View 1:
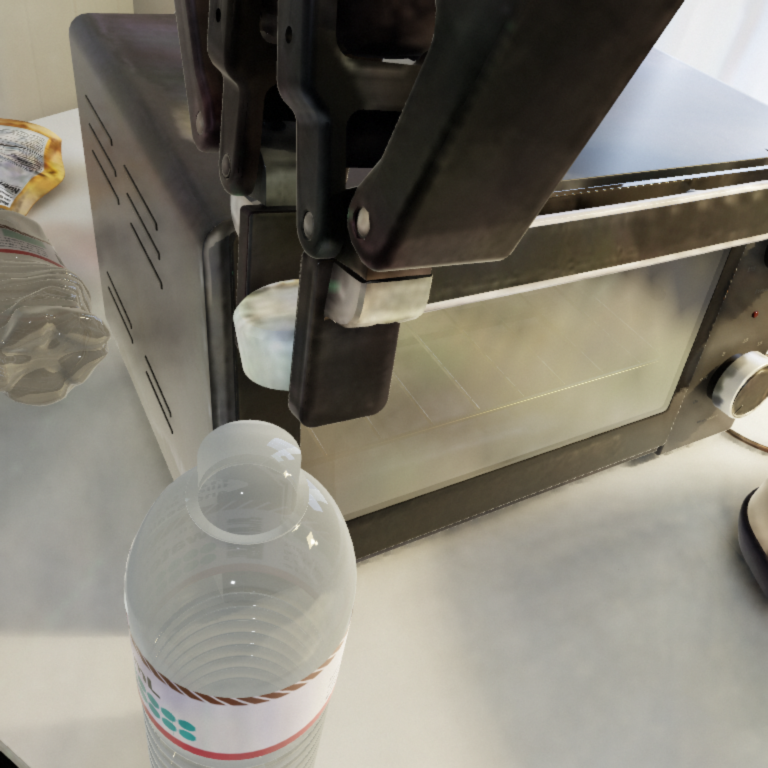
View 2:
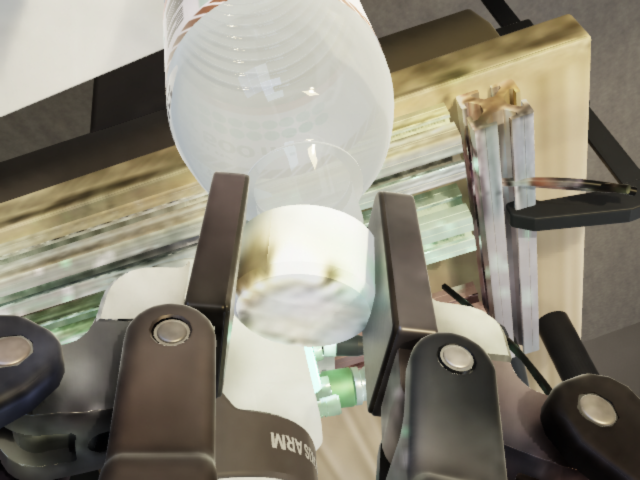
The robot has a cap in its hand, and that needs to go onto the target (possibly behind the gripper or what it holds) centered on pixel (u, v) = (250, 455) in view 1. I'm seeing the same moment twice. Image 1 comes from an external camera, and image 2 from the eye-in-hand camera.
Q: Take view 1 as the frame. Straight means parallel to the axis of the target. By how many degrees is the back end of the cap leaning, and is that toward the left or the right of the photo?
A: 11°, toward the left.
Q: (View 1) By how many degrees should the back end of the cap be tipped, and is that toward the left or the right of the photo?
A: 11°, toward the right.
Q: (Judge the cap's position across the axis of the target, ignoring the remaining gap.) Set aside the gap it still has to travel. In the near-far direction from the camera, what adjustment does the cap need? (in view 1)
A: Move it nearer the camera.
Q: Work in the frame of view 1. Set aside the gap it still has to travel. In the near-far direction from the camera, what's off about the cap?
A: It's too far from the camera.
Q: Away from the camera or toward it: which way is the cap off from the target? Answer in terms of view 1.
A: away
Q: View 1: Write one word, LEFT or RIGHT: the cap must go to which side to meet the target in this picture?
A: LEFT
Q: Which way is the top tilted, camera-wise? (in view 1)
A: Away from the camera.
